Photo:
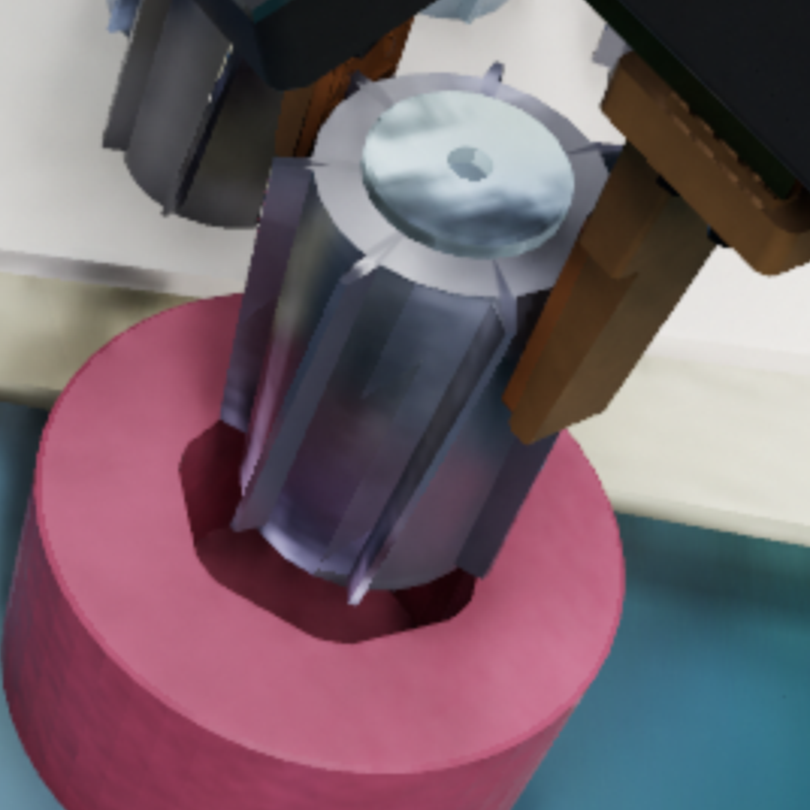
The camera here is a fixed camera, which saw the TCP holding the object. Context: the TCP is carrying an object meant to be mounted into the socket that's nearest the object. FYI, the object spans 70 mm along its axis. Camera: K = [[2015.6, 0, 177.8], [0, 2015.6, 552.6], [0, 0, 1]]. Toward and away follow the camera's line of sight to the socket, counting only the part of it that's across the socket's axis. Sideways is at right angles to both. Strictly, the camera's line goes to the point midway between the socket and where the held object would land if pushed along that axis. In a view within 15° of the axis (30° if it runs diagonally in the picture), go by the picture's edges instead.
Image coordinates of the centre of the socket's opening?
[335, 509]
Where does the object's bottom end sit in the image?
[365, 483]
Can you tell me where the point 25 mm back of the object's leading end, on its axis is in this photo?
[398, 383]
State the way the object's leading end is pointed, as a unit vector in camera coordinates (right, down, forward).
[-0.12, 0.56, 0.82]
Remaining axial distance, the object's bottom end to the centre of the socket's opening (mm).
2.5 mm
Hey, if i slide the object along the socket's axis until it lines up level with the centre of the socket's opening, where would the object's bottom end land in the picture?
[361, 493]
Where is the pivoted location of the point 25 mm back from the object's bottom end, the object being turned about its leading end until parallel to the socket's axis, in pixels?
[409, 378]
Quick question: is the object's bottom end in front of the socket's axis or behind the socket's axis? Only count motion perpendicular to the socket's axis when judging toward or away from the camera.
behind
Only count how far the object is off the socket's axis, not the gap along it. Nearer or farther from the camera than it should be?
farther
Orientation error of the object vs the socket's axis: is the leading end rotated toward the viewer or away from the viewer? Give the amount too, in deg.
4° away
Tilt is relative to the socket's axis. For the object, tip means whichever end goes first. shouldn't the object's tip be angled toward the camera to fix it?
yes
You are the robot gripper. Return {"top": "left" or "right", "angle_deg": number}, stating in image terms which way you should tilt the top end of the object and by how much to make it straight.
{"top": "right", "angle_deg": 3}
